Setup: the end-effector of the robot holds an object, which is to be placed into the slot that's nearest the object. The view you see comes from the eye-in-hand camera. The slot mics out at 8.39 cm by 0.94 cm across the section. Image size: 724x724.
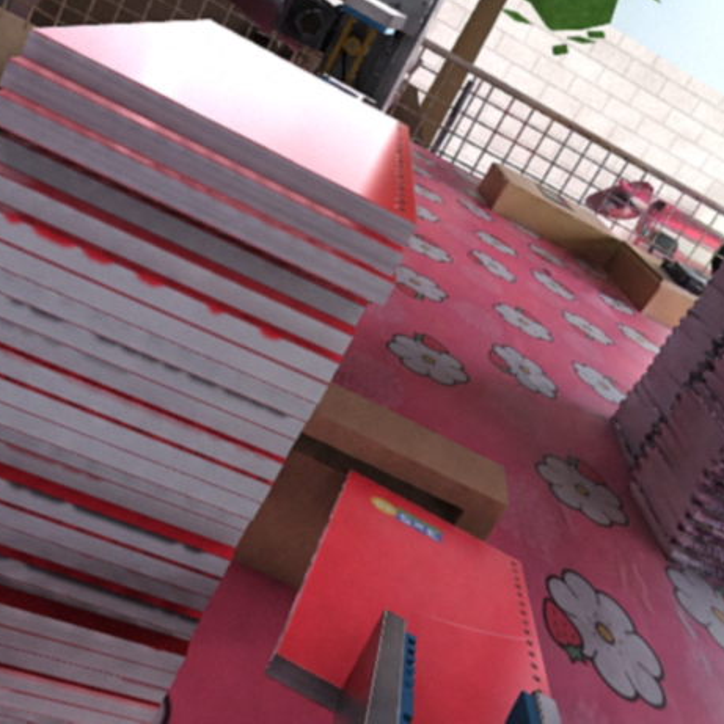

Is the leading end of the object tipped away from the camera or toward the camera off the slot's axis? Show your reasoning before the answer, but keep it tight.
If it were straight, the object would be seen about 37° from end-on
It's seen about 22° from end-on
Its back end leans 37 - 22 = 15° toward the camera, so its leading end points away from the camera
Final answer: away

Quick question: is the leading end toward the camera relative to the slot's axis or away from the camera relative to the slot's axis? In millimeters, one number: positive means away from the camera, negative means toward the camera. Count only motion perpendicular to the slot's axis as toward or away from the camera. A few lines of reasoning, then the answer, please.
Leading end at (432,521), slot at (375,478)
Gap along the axis ≈ 18.6 mm
Pushed straight in, it lands at (433,493)
Its miss has a component of 10.1 px away from the camera
Scale that way ≈ 2.0 px/mm
Offset = 10.1 / 2.0 = 5.0 mm
Final answer: 5.0

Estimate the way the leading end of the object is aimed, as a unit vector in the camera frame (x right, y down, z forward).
[-0.01, 0.02, 1.00]

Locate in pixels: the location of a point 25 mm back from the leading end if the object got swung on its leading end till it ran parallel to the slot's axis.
(430,565)
